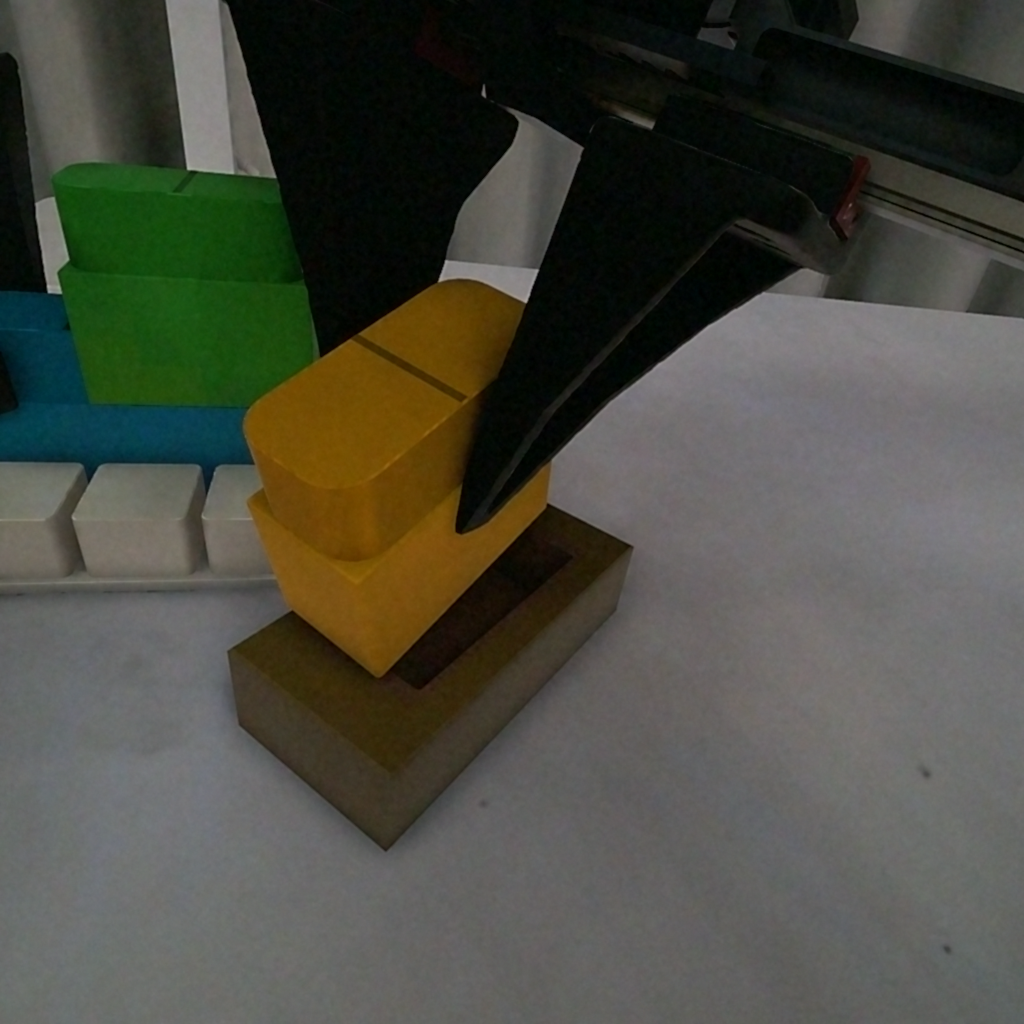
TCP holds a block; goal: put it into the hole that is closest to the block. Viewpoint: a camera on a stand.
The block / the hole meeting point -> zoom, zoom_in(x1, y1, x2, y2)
zoom_in(140, 200, 690, 750)
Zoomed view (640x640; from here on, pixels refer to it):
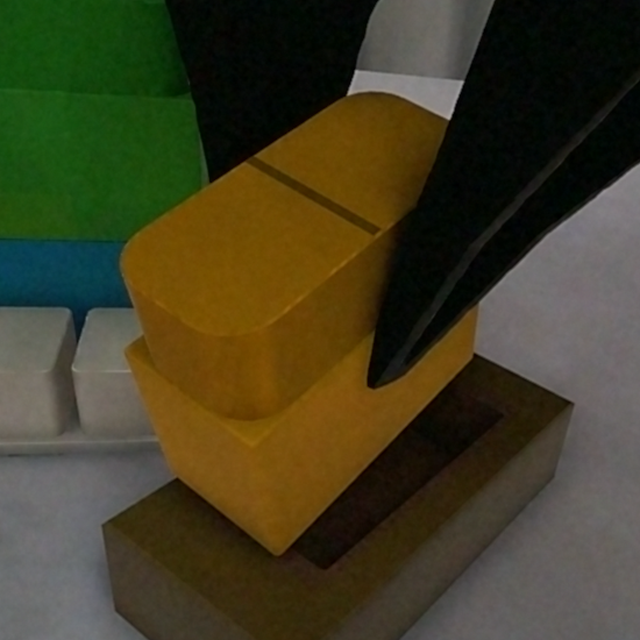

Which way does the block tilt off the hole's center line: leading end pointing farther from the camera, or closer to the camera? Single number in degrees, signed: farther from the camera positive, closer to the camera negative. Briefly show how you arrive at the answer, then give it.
If it were straight, the block would be seen about 51° from end-on
It's seen about 35° from end-on
Its top leans 51 - 35 = 16° closer to the camera, so its leading end points farther from the camera
Answer: +16

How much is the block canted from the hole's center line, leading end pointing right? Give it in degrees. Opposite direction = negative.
+5
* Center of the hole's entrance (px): [369, 448]
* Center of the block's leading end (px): [331, 410]
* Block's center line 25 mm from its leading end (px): [324, 331]
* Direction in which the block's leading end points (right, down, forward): [-0.05, 0.62, 0.78]
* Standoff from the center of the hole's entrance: 10.8 mm
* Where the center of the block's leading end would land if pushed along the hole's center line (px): [328, 448]
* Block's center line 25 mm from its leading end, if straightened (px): [337, 308]
